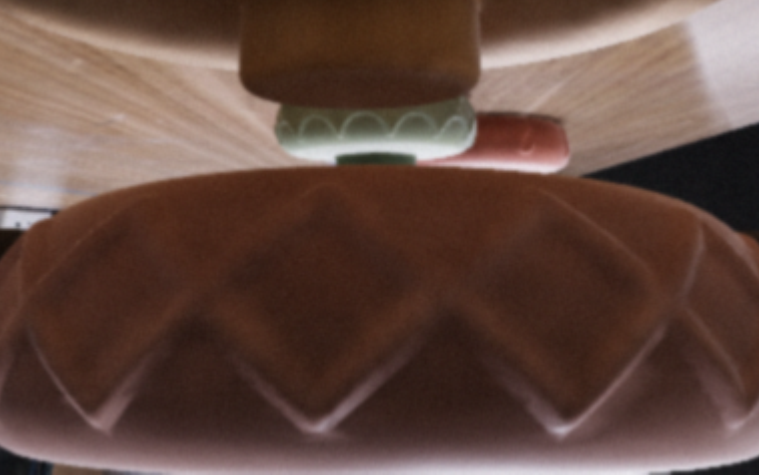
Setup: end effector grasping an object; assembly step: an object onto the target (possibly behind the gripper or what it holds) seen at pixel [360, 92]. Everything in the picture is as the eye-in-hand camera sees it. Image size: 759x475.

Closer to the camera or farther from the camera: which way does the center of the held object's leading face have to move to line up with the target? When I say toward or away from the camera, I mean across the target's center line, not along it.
Closer
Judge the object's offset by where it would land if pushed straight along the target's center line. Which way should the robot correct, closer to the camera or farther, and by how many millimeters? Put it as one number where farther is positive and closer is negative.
-11.4 mm
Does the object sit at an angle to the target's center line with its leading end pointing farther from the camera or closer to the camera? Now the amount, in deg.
Farther, 9°
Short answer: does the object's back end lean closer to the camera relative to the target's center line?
Yes
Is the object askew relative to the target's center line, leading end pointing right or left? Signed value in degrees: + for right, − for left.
1
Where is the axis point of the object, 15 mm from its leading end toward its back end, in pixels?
[383, 419]
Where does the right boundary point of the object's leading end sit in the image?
[700, 240]
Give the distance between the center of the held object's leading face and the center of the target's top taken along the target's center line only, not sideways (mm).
13.4 mm
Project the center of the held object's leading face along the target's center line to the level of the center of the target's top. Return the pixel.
[382, 109]
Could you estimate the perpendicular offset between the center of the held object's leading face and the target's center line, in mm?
11.7 mm
